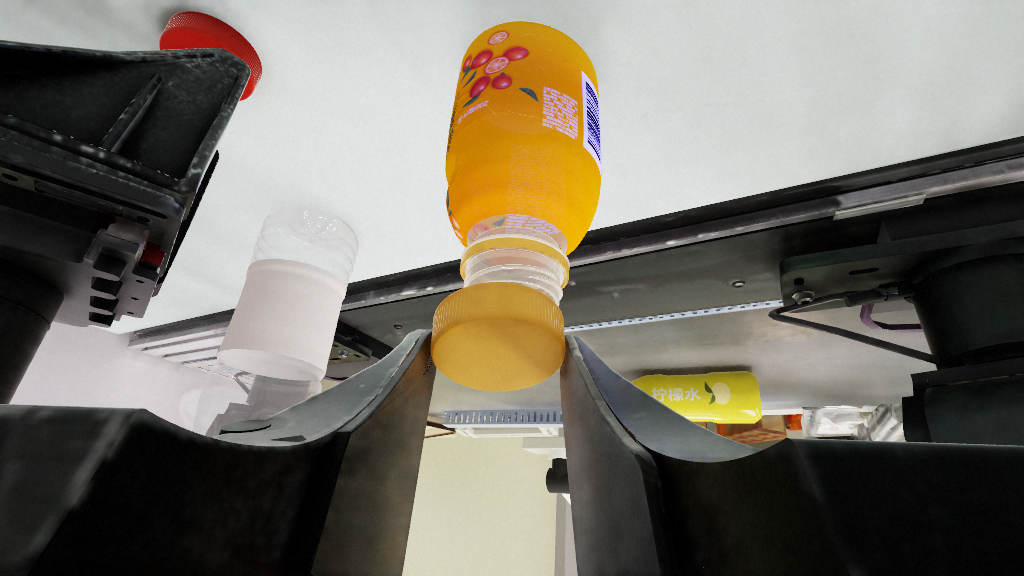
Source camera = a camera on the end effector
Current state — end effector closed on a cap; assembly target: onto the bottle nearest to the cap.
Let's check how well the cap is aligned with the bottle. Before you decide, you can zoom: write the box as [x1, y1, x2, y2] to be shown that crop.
[420, 110, 650, 340]
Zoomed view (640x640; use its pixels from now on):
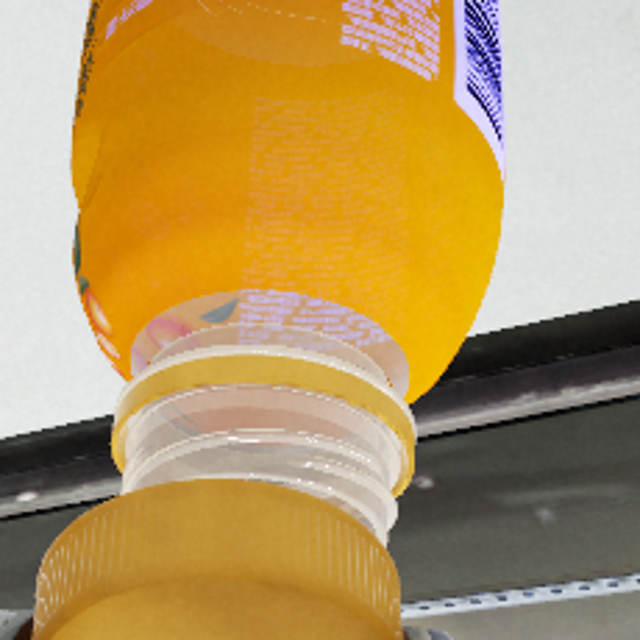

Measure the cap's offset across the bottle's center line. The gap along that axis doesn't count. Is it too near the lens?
Yes

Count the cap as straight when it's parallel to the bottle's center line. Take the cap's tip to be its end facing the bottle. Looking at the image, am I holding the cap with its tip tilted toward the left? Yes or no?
Yes

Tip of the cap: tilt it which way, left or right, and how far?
4° to the right

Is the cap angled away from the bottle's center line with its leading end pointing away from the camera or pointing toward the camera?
Away

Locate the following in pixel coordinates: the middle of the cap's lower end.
x=219, y=601

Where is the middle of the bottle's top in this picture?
x=255, y=537

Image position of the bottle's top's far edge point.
x=250, y=589

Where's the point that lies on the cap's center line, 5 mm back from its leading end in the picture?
x=218, y=638

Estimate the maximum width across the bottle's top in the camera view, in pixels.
263

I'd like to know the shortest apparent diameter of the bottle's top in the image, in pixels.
113

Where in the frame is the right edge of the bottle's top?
x=387, y=549

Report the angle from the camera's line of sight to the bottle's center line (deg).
65

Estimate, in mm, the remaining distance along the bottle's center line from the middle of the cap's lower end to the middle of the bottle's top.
16.3 mm

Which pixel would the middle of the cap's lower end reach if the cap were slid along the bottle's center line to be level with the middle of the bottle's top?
x=231, y=471
